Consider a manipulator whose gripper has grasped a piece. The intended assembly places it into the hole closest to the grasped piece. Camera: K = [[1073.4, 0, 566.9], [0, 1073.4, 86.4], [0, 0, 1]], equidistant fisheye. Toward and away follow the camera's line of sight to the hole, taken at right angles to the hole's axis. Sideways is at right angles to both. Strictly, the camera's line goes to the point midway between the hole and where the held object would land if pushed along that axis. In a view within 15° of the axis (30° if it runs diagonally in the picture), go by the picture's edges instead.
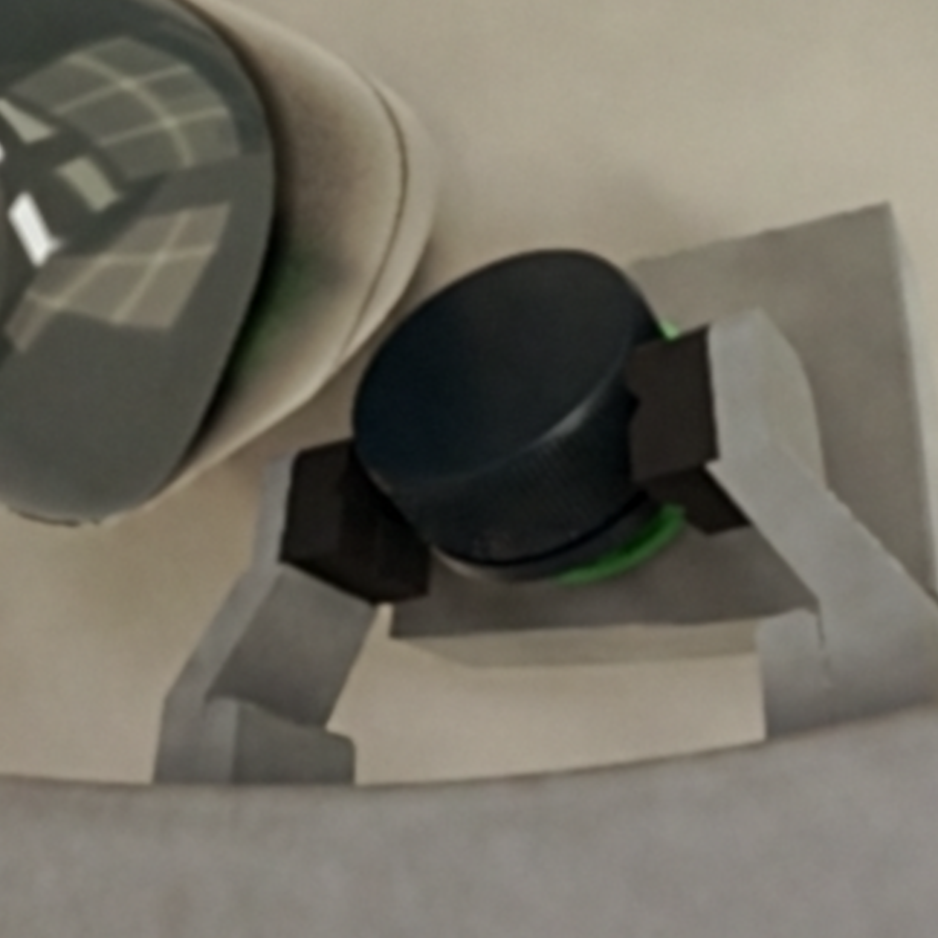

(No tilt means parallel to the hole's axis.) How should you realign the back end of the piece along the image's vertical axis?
Tilt it down
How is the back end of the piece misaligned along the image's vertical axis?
Tilted up
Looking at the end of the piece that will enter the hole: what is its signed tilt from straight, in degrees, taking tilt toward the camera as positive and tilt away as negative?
14°
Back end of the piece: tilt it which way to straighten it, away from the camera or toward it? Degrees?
Toward the camera, 14°
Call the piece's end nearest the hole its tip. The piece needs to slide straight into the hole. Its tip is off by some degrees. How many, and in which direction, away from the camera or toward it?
14 degrees, toward the camera.
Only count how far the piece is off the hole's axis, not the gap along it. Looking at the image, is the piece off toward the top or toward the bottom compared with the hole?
It's off toward the bottom of the image.
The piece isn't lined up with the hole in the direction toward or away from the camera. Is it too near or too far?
Too near
